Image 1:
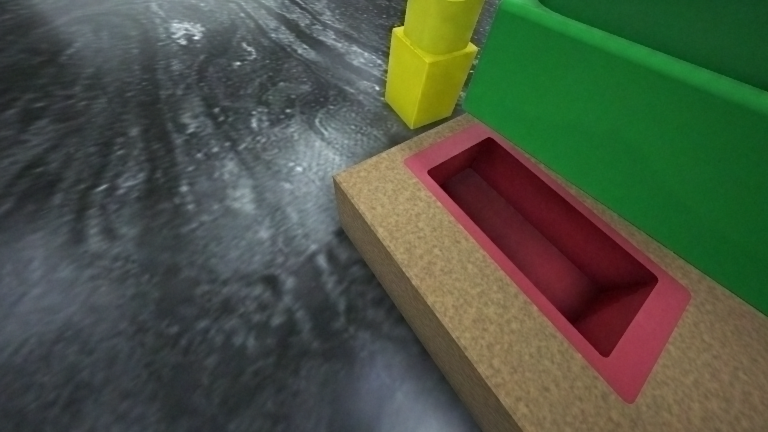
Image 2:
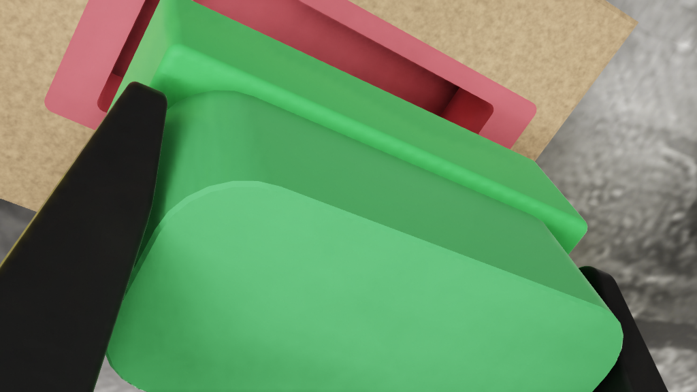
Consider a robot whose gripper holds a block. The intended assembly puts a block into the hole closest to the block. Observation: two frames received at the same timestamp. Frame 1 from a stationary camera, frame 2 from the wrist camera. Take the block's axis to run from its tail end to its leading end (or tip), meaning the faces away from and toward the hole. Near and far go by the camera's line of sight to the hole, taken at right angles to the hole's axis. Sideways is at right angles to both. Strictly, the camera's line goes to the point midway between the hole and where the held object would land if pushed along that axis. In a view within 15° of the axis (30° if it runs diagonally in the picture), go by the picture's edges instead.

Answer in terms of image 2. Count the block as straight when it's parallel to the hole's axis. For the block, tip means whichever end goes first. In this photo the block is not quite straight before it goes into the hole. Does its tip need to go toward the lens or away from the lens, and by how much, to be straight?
Away from the lens, 3°
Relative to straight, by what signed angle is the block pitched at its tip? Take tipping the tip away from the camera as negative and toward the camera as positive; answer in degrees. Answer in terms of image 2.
+3°
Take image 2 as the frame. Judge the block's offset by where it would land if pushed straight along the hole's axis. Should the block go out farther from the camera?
Yes
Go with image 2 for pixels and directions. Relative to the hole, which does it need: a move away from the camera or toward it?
away
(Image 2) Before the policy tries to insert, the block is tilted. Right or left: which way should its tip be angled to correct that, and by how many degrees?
Right, 3 degrees
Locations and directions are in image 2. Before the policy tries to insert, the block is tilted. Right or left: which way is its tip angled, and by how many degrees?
Left, 3 degrees
